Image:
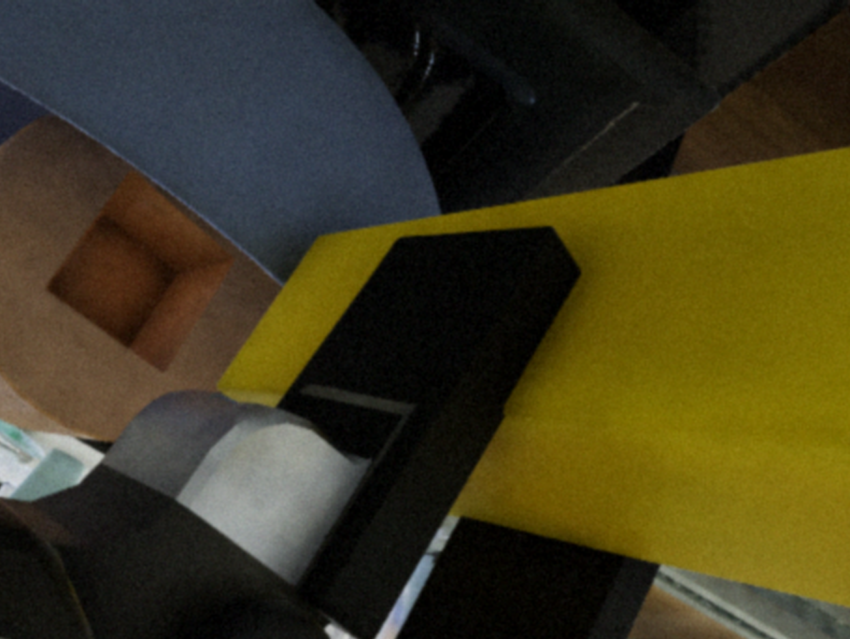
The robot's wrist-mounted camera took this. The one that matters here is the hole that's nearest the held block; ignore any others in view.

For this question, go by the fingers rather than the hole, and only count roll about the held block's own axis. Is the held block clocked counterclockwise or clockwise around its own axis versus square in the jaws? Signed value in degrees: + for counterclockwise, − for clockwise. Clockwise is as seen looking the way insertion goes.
1
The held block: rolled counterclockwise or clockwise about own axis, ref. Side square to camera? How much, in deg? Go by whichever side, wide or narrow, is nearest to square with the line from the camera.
36 deg clockwise
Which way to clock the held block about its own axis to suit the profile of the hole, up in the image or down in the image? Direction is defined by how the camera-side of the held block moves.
Down
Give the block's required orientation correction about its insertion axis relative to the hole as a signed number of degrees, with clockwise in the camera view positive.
-3°
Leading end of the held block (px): (326, 364)
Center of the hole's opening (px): (147, 272)
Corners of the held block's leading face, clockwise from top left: (317, 233), (419, 345), (335, 491), (212, 386)
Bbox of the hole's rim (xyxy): [44, 168, 235, 374]
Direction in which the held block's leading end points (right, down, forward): [-0.65, -0.02, 0.76]
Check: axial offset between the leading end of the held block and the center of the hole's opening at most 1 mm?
No
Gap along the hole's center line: 53.1 mm
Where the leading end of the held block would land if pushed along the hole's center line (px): (164, 369)
